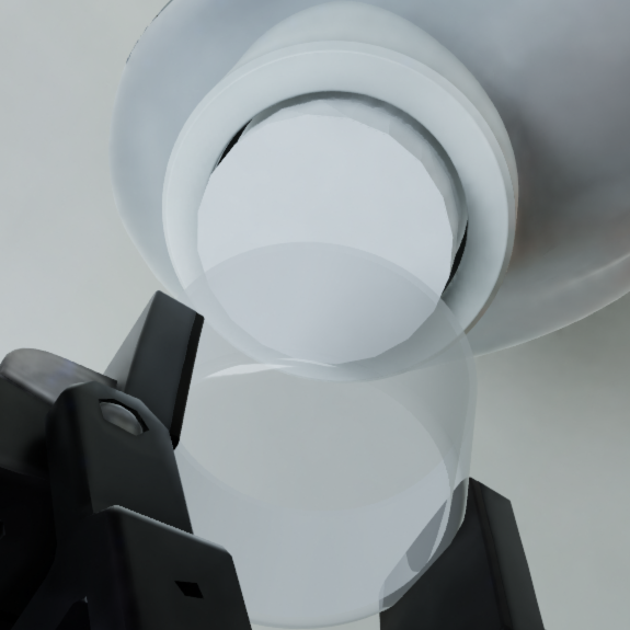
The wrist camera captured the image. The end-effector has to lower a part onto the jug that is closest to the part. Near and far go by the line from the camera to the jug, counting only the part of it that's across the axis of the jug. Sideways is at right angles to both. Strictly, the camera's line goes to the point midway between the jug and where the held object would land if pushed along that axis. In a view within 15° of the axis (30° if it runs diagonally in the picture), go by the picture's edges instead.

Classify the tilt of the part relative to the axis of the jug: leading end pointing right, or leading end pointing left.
Left
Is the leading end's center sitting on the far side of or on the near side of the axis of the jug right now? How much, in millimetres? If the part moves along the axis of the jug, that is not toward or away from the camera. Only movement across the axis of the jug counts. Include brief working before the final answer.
Leading end at (312, 386), jug at (323, 244)
Gap along the axis ≈ 27.8 mm
Pushed straight on, it lands at (345, 317)
Its miss has a component of 53.9 px to the far side
Scale that way ≈ 6.01 px/mm
Offset = 53.9 / 6.01 = 9.0 mm
So: 9.0 mm to the far side
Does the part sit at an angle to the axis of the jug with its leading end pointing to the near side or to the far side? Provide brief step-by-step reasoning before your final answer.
If it were straight, the part would be seen about 26° from end-on
It's seen about 34° from end-on
Its back end leans 34 - 26 = 8° to the far side, so its leading end points to the near side
So: Near side
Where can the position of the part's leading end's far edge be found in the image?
(247, 500)
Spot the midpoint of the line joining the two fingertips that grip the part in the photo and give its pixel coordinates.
(297, 453)
